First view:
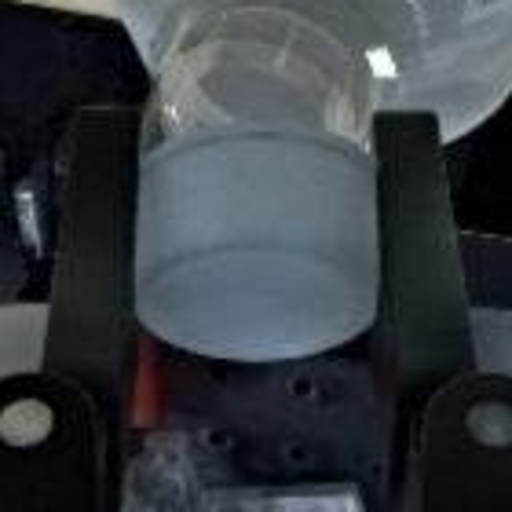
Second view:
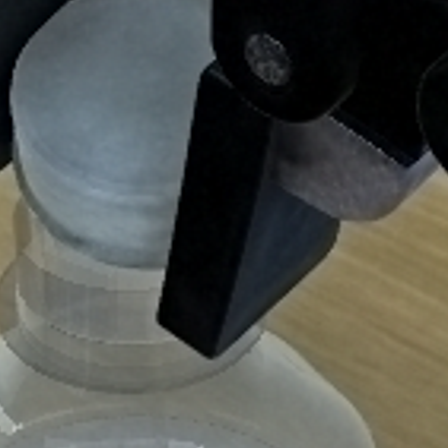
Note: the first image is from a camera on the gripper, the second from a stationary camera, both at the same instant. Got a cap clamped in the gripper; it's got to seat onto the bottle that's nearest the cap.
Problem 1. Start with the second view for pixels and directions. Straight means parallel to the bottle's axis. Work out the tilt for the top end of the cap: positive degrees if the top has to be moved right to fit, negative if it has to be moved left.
+3°
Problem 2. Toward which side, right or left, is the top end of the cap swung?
left
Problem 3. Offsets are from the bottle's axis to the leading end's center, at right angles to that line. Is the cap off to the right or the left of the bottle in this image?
The right
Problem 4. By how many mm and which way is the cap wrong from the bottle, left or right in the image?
2.7 mm right
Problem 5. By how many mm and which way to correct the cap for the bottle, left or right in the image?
2.7 mm left
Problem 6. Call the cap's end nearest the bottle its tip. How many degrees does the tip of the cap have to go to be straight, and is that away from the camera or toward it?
24°, toward the camera
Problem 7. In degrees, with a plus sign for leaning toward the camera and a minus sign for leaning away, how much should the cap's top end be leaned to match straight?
-24°
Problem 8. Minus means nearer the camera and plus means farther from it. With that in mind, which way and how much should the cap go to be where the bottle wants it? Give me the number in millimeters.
+2.4 mm
